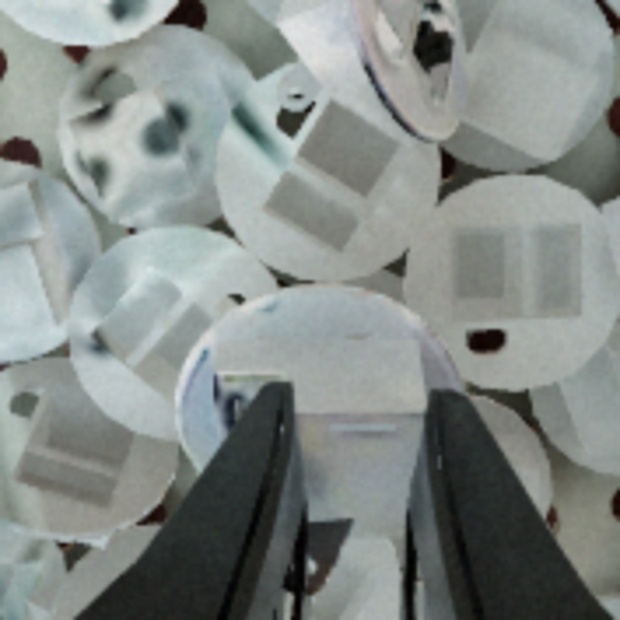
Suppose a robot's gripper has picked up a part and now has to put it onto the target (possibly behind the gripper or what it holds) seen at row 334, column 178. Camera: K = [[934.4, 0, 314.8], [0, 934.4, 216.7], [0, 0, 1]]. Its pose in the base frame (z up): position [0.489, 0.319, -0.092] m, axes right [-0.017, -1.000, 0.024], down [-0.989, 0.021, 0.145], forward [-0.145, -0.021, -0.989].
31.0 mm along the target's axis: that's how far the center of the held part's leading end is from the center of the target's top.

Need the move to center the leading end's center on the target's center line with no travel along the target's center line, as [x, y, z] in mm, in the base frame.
[0.0, 20.3, 0.0]
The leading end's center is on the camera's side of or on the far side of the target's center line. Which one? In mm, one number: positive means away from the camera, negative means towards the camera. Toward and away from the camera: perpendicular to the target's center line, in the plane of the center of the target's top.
-4
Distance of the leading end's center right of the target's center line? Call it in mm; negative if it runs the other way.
20
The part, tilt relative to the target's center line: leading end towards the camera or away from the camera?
towards
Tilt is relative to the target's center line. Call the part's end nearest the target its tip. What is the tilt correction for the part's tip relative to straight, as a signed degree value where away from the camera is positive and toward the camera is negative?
+16°
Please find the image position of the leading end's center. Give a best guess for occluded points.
(319, 401)
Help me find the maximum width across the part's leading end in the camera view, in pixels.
280
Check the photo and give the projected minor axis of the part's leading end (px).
231
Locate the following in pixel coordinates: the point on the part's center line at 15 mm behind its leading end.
(321, 487)
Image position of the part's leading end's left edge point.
(179, 380)
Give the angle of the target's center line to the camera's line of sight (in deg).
17
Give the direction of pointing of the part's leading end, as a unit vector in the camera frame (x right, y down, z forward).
[-0.01, -0.42, 0.91]
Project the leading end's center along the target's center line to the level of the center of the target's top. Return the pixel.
(313, 331)
